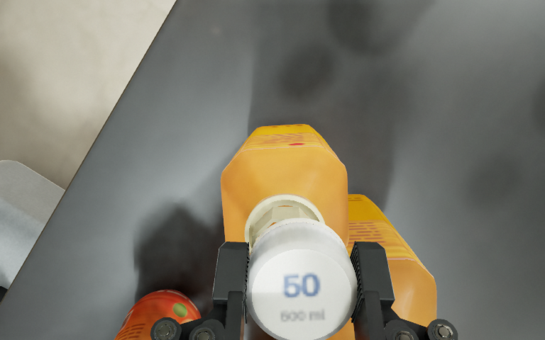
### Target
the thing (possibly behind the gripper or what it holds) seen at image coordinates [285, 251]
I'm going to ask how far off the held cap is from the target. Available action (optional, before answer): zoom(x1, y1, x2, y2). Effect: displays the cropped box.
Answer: zoom(190, 150, 380, 340)
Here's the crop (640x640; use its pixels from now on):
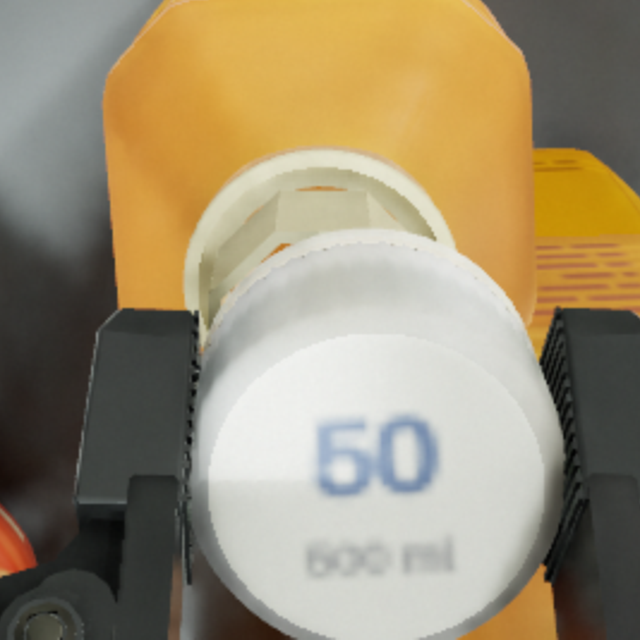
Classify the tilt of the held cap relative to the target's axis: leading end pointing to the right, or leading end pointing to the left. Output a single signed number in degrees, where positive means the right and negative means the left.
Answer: -0.2
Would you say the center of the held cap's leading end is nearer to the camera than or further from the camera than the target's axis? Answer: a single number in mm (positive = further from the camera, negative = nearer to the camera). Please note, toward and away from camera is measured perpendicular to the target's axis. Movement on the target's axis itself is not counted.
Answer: -2.2
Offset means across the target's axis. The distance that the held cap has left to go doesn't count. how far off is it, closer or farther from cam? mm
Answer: closer, 2.2 mm
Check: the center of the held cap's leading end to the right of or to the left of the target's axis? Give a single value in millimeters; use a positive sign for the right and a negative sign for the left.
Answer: +4.3
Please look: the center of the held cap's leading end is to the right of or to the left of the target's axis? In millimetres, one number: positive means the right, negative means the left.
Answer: +4.3
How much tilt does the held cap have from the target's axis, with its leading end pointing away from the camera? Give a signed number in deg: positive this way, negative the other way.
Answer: -0.8
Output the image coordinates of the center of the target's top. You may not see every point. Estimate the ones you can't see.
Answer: [322, 340]
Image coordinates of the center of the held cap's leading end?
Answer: [367, 388]
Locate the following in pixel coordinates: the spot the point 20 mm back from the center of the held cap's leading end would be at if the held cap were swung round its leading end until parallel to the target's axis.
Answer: [374, 484]
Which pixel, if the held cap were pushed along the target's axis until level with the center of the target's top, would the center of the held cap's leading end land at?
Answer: [361, 319]
